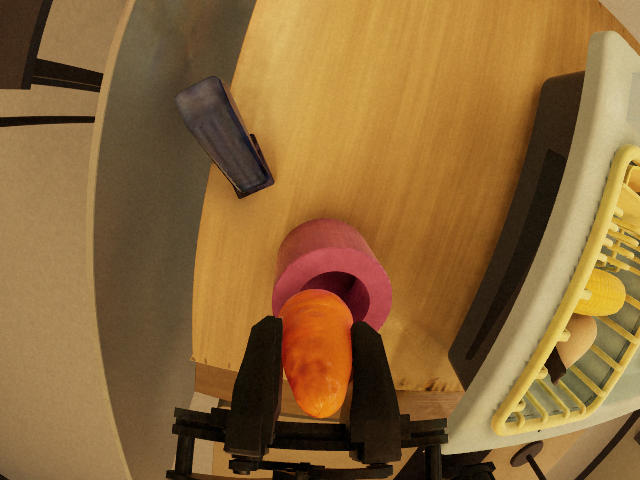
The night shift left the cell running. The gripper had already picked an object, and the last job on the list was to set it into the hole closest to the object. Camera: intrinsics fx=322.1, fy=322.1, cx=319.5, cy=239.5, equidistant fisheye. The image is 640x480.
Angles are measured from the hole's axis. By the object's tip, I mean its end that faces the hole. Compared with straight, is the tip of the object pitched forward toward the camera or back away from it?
The tip is pitched back away from the camera.

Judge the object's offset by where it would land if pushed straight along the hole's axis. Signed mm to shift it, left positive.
-10 mm

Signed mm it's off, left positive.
10 mm
